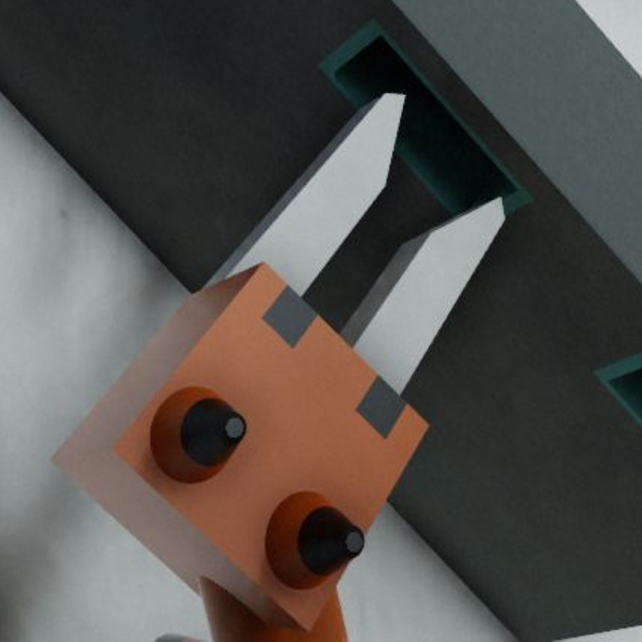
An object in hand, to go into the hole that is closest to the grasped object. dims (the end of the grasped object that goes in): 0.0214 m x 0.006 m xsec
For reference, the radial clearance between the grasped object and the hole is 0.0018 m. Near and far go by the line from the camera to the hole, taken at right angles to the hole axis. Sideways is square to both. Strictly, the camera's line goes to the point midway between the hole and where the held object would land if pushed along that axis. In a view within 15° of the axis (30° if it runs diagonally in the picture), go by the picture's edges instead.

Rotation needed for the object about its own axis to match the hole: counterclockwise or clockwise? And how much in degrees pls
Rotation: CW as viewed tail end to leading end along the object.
0.7 deg counterclockwise
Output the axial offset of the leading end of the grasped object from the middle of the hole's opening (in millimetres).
1
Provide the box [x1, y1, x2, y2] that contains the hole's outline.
[331, 34, 518, 221]
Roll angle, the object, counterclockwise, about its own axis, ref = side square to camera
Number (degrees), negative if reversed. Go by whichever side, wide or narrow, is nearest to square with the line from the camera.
-17.2
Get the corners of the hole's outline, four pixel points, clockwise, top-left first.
(331, 74), (380, 34), (518, 190), (463, 221)
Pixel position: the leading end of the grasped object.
(439, 153)
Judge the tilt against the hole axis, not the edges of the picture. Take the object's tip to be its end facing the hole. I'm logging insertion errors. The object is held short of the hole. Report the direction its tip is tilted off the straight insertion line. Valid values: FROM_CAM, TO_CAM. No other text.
TO_CAM
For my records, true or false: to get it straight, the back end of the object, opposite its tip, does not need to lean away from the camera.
True
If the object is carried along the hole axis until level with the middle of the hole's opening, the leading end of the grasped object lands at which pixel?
(443, 147)
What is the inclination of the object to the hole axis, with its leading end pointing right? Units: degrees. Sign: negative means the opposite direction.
1.1
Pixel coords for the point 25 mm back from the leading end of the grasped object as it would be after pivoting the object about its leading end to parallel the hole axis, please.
(350, 284)
